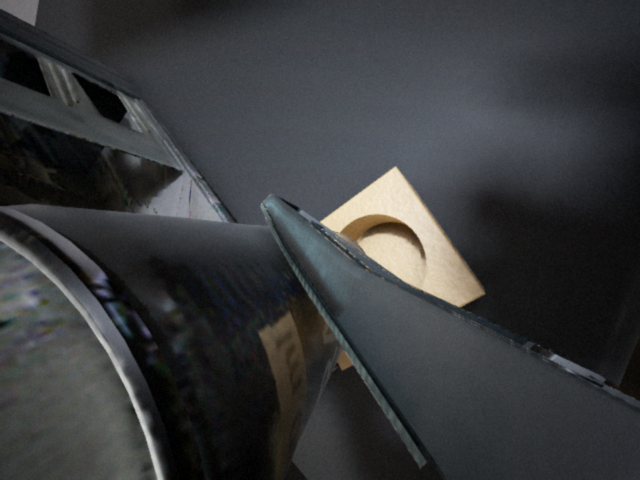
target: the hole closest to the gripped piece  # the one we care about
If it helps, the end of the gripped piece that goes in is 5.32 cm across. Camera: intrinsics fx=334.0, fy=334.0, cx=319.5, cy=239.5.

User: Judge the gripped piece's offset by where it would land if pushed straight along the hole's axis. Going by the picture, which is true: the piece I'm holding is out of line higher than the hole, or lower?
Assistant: lower

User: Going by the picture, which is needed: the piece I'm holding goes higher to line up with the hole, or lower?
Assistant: higher

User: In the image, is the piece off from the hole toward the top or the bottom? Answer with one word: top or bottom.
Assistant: bottom

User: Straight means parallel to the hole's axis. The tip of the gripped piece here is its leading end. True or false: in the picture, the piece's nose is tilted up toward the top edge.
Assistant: True

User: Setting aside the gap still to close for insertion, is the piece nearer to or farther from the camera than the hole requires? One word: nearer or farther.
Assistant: farther

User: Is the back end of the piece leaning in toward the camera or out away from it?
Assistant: toward

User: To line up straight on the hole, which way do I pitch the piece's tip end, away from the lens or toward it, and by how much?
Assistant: Toward the lens, 12°
